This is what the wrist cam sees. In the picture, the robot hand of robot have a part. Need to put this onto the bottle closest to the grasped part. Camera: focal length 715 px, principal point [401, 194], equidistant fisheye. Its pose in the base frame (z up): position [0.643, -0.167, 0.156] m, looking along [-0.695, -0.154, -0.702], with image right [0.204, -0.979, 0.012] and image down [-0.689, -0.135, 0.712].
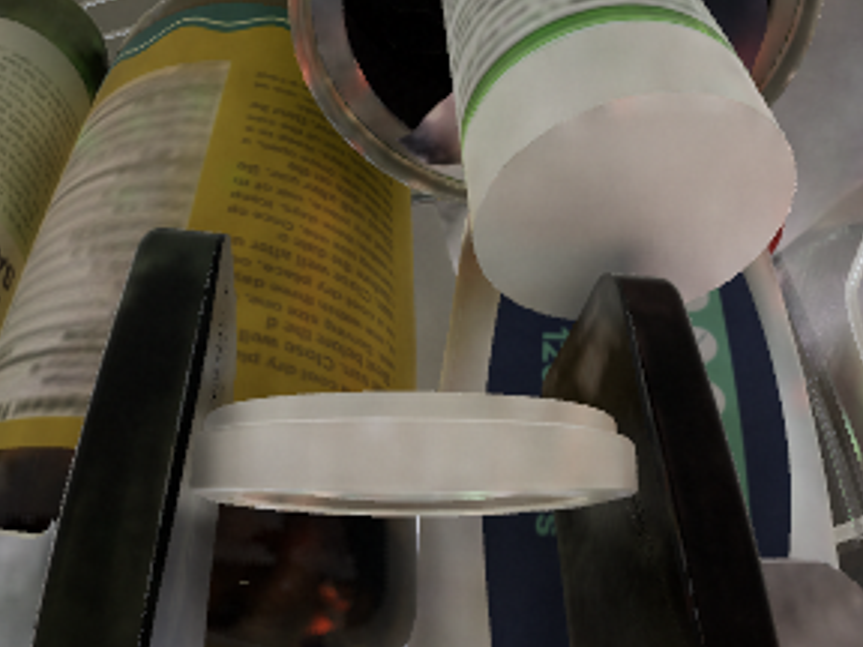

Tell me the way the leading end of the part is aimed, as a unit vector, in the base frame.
[0.28, 0.03, -0.96]
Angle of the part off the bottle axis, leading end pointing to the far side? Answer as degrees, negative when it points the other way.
-16
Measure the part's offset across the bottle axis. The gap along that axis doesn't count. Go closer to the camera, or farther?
Closer.
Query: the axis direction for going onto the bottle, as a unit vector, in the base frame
[0.00, 0.00, -1.00]
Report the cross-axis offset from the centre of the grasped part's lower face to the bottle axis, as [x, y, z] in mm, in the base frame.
[11.1, -18.0, 0.0]
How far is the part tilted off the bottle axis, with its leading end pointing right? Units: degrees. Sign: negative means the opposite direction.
5
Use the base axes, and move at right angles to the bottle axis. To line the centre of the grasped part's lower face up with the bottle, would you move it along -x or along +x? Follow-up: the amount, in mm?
+x, 11 mm
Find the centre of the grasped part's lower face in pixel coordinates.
[410, 433]
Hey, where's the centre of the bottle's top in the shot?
[641, 226]
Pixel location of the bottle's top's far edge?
[636, 320]
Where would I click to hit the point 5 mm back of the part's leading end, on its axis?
[409, 497]
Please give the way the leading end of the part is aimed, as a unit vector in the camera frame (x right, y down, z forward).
[0.01, -0.88, 0.48]
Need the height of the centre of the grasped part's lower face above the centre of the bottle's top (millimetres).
15 mm
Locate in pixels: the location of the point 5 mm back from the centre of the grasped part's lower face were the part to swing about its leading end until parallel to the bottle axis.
[411, 493]
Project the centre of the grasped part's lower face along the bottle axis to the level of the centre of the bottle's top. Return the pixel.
[406, 283]
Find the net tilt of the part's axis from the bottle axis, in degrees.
16°
